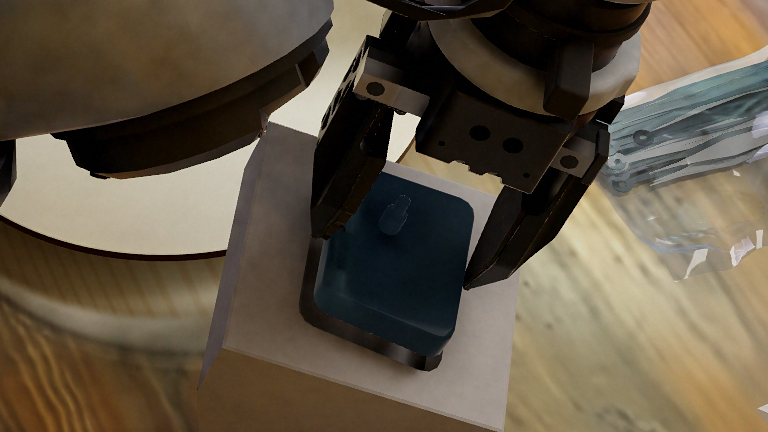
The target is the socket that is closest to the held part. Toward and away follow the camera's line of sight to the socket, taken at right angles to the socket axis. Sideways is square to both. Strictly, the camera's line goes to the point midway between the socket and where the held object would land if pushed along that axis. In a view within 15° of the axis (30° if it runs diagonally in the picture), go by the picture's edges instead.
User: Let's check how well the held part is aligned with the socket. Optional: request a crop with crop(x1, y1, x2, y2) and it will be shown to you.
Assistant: crop(200, 2, 630, 432)
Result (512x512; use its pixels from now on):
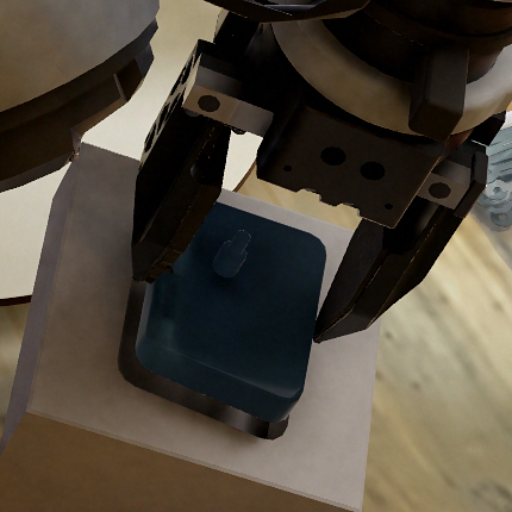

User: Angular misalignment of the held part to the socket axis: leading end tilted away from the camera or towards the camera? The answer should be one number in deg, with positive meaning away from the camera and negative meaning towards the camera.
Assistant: -3

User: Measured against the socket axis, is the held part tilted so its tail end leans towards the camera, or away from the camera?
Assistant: away

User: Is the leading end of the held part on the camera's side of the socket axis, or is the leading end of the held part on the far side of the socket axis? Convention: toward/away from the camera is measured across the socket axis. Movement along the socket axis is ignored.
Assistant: camera's side

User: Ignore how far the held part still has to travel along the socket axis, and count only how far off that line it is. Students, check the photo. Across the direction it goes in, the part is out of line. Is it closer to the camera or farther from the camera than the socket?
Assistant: Closer

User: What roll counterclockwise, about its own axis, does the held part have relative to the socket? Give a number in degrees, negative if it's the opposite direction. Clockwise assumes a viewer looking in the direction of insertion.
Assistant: -1

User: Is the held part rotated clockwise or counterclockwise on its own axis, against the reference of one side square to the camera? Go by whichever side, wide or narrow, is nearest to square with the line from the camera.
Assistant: counterclockwise
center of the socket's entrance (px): (217, 321)
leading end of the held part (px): (225, 316)
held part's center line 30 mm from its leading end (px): (265, 252)
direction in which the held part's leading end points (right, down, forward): [-0.35, 0.58, 0.74]

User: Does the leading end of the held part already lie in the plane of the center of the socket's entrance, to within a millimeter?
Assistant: no
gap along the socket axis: 8 mm
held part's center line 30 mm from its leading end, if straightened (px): (265, 257)
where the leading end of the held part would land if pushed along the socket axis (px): (215, 331)
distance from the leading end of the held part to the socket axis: 3 mm
